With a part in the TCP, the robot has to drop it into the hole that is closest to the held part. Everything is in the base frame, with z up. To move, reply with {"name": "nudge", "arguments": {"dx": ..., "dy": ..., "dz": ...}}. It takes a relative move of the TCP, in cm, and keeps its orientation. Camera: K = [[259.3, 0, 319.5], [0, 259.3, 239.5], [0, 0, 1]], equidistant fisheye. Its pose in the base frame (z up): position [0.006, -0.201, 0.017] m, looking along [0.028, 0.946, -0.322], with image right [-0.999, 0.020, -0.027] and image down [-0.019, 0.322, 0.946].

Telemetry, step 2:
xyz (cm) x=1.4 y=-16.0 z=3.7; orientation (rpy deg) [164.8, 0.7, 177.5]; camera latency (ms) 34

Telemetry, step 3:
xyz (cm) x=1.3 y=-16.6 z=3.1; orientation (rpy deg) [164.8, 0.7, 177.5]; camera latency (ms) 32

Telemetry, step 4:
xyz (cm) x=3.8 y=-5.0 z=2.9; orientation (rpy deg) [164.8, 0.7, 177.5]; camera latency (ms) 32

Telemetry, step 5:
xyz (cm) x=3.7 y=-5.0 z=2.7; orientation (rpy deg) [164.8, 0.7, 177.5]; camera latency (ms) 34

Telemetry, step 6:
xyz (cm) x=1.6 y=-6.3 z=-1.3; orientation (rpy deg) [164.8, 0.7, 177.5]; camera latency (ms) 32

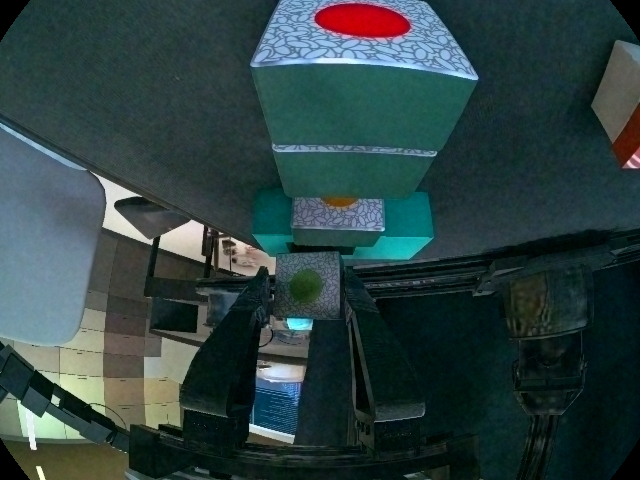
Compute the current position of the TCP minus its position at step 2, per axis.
x=0.2 y=9.7 z=-5.0
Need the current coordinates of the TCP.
x=1.6 y=-6.3 z=-1.3
